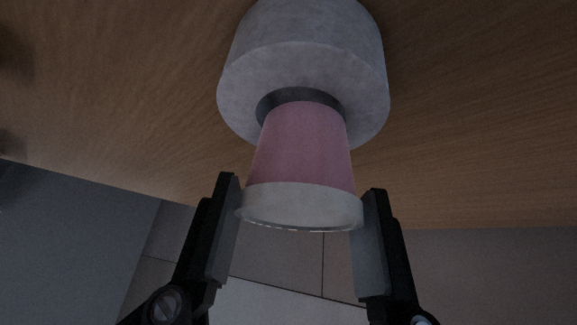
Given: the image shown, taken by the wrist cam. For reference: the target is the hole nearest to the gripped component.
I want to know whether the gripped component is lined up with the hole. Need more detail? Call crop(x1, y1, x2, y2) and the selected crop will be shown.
crop(180, 30, 380, 230)
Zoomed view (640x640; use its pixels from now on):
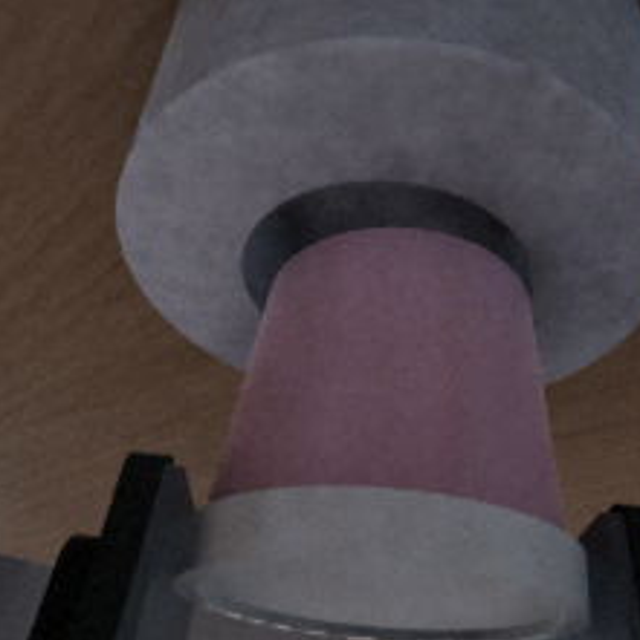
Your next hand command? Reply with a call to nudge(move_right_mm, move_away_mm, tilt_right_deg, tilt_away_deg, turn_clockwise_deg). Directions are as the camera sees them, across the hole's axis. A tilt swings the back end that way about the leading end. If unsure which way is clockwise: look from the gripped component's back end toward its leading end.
nudge(-2.7, -0.9, -1, 0, 0)
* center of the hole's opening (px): x=384, y=290
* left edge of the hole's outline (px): x=242, y=278
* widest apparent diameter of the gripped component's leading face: 261 px
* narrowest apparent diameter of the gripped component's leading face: 154 px
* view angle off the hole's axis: 53°
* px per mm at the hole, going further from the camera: 3.5
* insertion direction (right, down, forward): [0.10, -0.90, 0.43]
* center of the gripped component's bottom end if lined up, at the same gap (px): x=382, y=312
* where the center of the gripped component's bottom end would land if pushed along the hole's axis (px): x=399, y=294
